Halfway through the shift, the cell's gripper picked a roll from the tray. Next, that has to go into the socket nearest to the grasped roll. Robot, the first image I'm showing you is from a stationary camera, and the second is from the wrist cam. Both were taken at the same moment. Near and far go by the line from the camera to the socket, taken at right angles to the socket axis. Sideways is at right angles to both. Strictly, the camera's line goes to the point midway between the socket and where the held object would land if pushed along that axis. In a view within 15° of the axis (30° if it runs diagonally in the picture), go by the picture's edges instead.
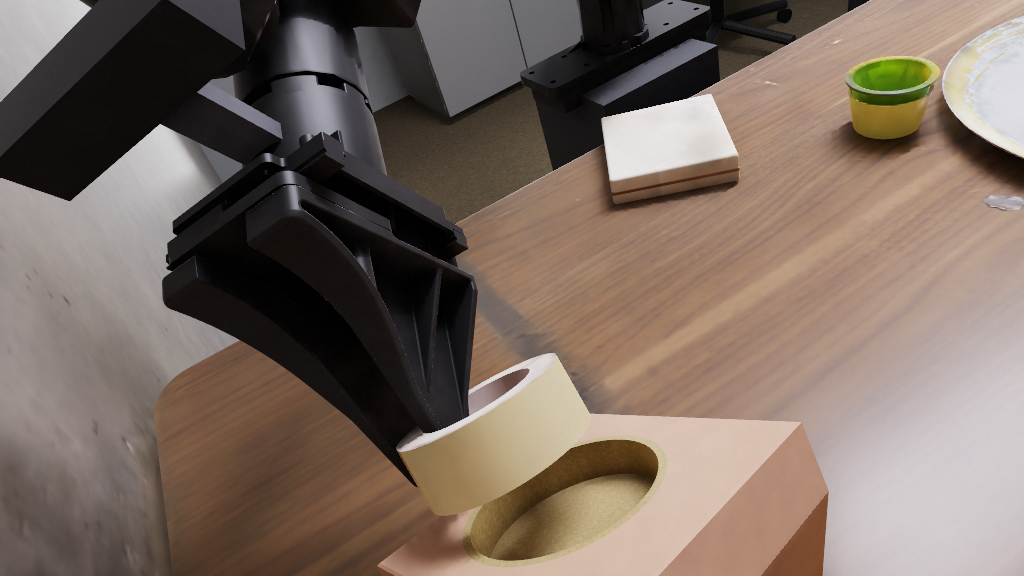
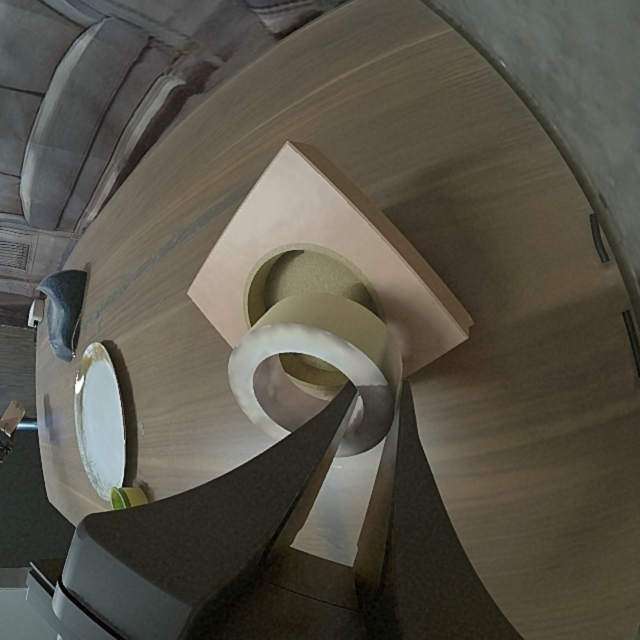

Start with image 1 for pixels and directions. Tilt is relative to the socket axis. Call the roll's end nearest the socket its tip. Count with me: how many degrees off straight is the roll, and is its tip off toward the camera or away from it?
6 degrees, toward the camera.
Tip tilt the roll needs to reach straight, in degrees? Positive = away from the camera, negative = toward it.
+6°
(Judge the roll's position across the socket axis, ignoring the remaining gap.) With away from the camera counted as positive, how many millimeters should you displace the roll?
-15 mm
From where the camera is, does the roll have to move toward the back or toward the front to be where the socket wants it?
front
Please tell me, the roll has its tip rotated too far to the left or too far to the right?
Too far to the right.
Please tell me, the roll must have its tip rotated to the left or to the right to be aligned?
To the left.
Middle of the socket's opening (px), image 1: (562, 493)
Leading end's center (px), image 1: (511, 459)
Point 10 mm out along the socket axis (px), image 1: (551, 469)
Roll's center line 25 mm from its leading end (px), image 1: (478, 402)
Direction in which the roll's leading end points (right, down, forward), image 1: [0.49, 0.87, 0.04]
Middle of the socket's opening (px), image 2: (307, 323)
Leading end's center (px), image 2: (325, 363)
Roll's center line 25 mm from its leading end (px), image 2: (306, 399)
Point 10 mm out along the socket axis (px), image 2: (298, 331)
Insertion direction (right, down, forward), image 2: [0.42, -0.39, 0.82]
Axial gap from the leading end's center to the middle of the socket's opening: 15 mm
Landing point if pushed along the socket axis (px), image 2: (337, 348)
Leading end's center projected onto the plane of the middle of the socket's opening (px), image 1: (526, 492)
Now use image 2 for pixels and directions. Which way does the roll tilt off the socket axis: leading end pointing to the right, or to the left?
Left
